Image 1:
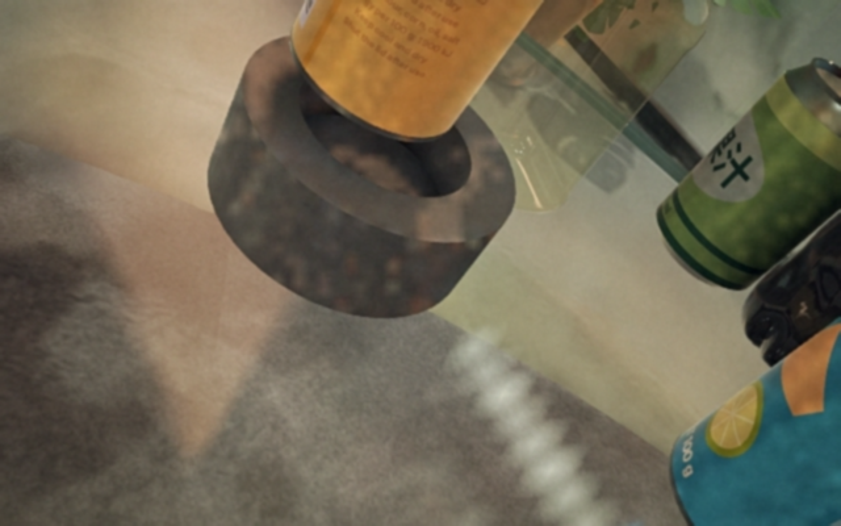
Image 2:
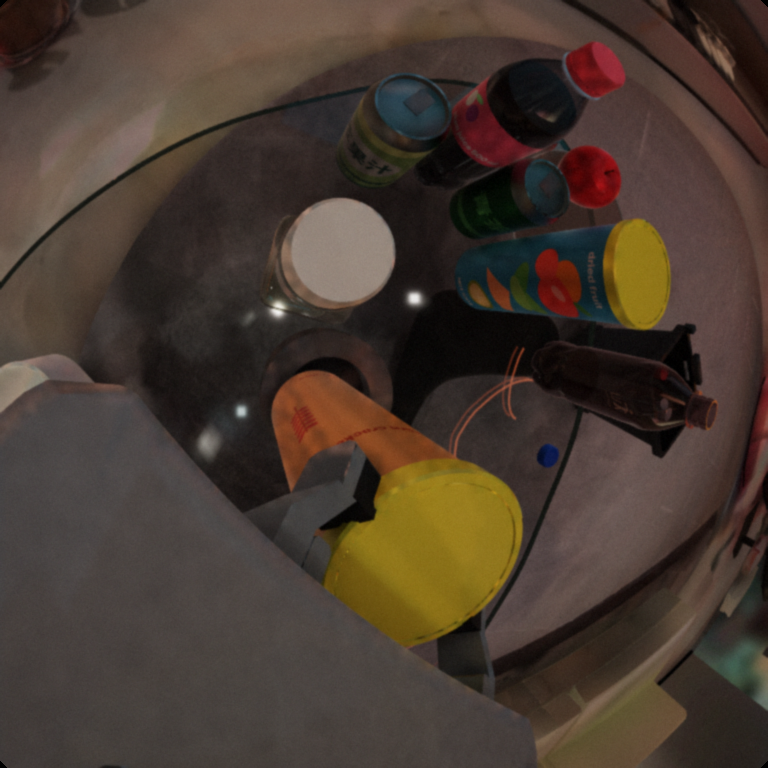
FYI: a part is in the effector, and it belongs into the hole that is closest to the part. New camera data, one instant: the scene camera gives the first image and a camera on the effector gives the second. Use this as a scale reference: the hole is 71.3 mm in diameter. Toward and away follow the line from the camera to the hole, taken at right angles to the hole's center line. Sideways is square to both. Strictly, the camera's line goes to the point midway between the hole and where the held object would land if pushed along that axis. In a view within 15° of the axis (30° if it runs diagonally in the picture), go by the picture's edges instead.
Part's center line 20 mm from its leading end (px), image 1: (400, 33)
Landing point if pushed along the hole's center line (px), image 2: (312, 408)
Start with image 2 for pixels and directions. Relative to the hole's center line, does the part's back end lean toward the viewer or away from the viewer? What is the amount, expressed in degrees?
0.6° toward
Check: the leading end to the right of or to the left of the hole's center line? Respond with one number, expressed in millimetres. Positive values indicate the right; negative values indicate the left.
-15.0
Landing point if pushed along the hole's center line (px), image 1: (360, 102)
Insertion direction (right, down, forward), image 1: [-0.45, 0.64, 0.63]
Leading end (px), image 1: (374, 76)
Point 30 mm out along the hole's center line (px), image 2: (335, 410)
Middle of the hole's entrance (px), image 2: (328, 399)
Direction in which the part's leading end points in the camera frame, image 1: [-0.50, 0.60, 0.63]
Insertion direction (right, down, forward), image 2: [-0.31, -0.22, 0.93]
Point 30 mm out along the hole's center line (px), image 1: (424, 64)
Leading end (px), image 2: (314, 412)
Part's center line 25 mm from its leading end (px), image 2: (320, 421)
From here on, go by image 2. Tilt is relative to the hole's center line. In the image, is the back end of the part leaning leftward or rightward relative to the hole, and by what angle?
Rightward, 3.3°
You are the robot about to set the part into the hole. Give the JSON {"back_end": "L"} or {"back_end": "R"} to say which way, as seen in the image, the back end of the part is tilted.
{"back_end": "R"}
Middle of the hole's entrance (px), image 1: (388, 128)
